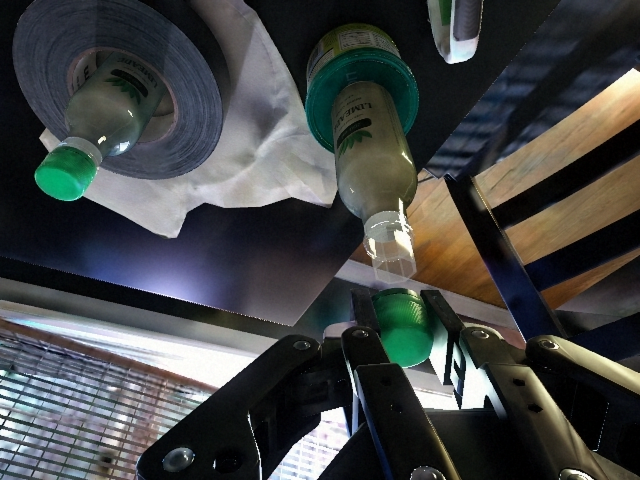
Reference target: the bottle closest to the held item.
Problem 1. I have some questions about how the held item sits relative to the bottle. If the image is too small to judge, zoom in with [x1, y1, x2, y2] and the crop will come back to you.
[280, 210, 460, 390]
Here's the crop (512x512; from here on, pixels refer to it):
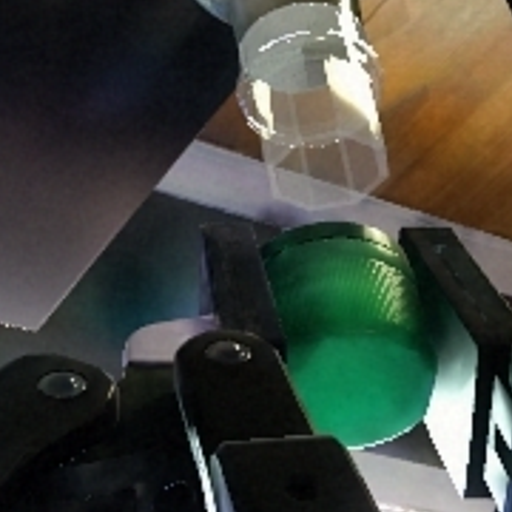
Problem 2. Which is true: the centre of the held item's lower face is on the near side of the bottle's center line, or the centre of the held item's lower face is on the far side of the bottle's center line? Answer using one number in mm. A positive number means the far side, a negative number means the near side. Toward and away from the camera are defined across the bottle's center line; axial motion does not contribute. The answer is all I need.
-2.5
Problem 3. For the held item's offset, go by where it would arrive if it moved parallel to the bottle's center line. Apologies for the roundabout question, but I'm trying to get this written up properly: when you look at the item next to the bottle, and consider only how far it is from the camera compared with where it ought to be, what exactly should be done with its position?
Move it farther from the camera
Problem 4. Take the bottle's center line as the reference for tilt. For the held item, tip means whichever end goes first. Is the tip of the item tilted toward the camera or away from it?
away
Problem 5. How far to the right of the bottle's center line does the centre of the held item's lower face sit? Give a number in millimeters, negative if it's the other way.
-3.5
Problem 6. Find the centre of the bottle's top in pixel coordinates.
(327, 172)
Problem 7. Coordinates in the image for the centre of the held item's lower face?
(325, 283)
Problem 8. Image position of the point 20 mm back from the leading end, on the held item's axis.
(347, 389)
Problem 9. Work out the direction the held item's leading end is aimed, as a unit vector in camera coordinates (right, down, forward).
[0.01, -0.57, 0.82]
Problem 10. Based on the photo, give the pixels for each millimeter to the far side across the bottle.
3.8
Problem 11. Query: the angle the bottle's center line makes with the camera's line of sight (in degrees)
51°
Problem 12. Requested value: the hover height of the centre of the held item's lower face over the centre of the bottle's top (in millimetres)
22.9 mm
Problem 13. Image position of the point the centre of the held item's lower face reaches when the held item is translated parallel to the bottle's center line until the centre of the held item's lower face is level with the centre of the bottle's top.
(304, 166)
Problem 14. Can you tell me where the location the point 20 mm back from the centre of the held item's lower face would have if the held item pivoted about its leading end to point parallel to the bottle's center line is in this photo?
(348, 405)
